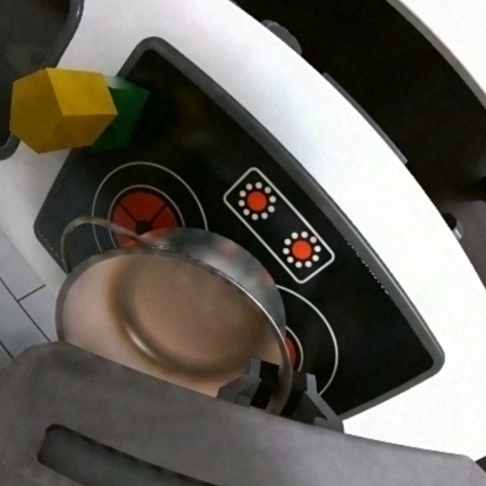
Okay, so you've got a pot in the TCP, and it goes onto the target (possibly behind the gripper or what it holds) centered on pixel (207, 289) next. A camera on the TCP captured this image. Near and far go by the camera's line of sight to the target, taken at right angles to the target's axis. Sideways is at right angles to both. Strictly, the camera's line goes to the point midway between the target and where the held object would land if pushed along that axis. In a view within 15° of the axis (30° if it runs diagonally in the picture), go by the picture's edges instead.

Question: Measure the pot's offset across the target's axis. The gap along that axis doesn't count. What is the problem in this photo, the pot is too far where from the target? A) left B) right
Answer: B
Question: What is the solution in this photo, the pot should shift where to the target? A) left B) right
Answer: A
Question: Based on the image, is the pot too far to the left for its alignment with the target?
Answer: No
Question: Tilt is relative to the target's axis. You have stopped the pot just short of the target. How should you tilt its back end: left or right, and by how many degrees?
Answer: Left, 7°
